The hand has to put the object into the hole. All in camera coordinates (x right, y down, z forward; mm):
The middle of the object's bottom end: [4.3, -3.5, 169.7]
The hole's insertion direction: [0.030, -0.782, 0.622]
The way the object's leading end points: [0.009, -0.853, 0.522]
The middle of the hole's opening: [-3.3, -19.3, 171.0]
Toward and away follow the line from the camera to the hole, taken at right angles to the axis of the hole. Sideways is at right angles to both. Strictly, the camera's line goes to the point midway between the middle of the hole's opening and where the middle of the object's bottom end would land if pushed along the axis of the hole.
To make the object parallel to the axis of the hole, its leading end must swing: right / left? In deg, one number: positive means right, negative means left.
1
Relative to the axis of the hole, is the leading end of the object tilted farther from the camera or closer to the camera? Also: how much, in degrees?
Closer, 7°
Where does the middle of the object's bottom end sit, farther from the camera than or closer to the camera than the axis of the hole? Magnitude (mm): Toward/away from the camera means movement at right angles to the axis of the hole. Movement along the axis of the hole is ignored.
Farther, 9 mm
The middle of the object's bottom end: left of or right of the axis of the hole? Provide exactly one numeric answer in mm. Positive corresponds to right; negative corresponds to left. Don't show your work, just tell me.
8
